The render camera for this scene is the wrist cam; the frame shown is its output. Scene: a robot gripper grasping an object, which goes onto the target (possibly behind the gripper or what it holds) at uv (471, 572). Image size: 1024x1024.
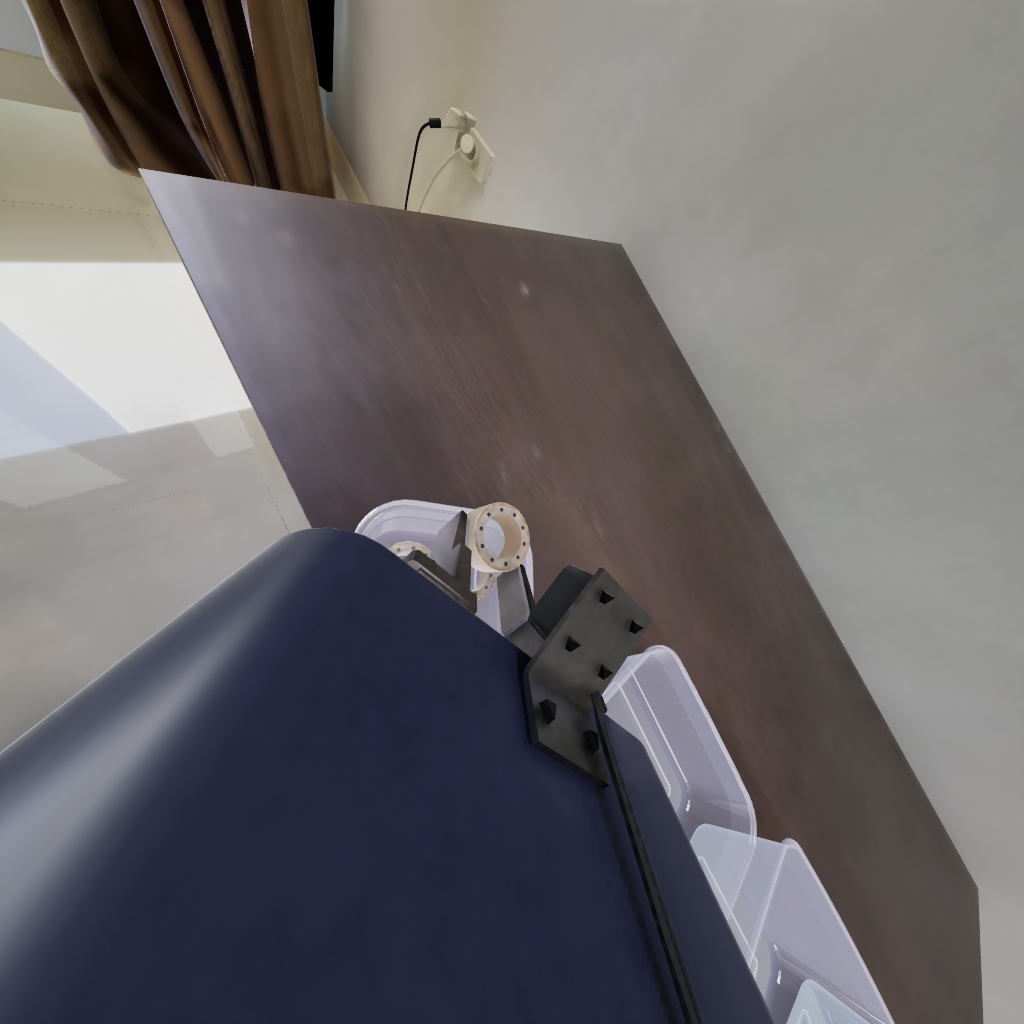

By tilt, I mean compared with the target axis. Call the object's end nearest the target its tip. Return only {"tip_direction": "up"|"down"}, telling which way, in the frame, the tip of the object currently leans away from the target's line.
{"tip_direction": "up"}

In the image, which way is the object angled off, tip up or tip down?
Tip up

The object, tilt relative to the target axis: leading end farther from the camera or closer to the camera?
closer

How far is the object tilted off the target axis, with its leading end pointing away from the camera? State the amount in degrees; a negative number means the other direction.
-7
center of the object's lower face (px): [487, 539]
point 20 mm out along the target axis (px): [481, 569]
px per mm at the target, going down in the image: 1.4
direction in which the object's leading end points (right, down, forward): [-0.61, 0.16, 0.78]
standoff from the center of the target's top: 45 mm
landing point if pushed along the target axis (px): [463, 551]
